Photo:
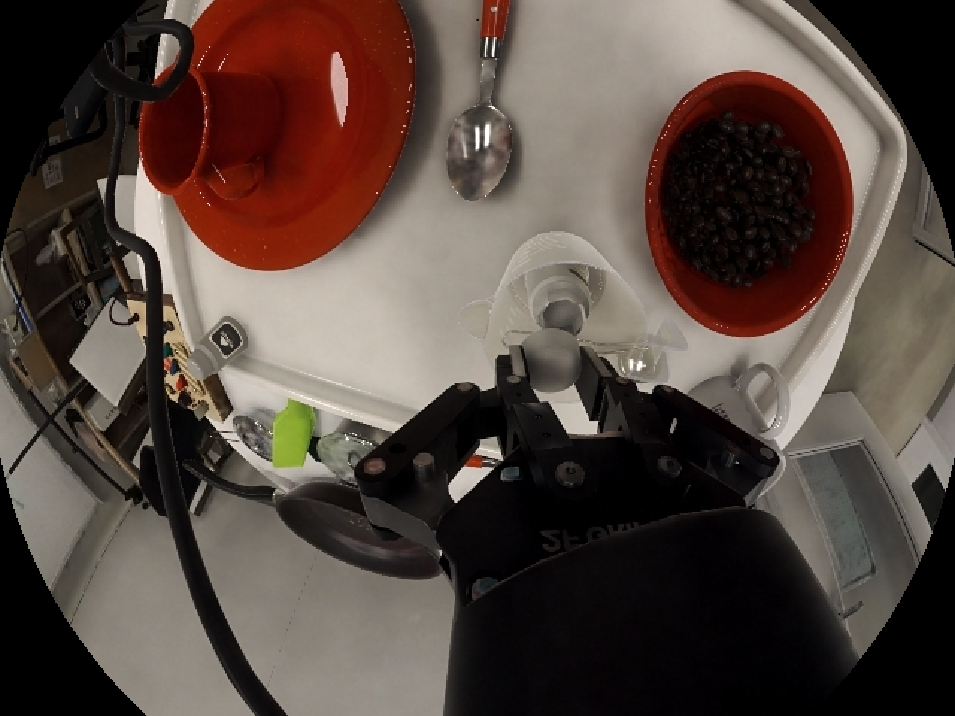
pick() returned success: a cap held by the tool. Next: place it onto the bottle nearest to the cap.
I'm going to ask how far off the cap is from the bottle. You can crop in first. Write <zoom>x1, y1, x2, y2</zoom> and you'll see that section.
<zoom>480, 260, 630, 410</zoom>
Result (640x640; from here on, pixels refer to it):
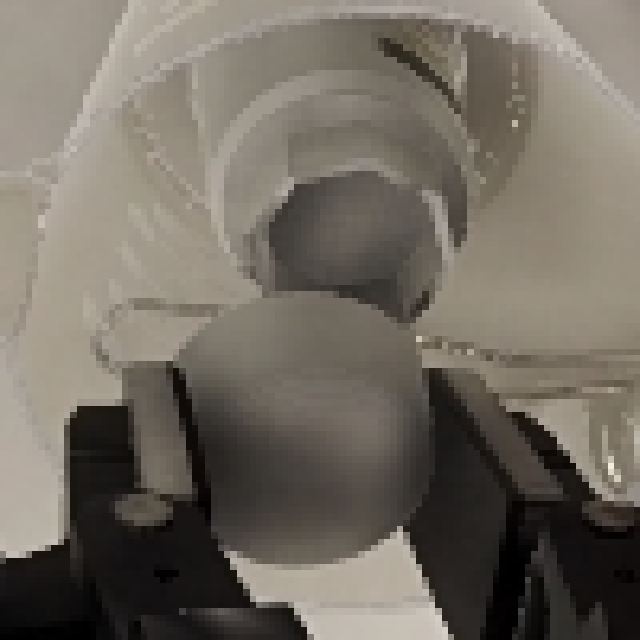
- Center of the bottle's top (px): [351, 253]
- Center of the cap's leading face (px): [293, 401]
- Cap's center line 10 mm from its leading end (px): [305, 457]
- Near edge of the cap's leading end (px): [283, 293]
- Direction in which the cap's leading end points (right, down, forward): [0.03, -0.65, 0.76]
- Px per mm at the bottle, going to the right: 8.1
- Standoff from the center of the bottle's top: 0.014 m
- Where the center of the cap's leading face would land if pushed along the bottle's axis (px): [290, 337]
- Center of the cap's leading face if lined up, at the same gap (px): [360, 313]
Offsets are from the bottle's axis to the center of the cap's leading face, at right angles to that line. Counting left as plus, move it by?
-9 mm
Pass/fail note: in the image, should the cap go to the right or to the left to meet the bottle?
To the right
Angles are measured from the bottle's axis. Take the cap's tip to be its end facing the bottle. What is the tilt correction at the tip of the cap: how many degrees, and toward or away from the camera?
6° away from the camera
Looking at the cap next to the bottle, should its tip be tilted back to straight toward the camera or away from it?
Its tip should be tilted back away from the camera.
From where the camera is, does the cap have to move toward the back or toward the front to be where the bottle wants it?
front
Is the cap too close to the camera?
No.
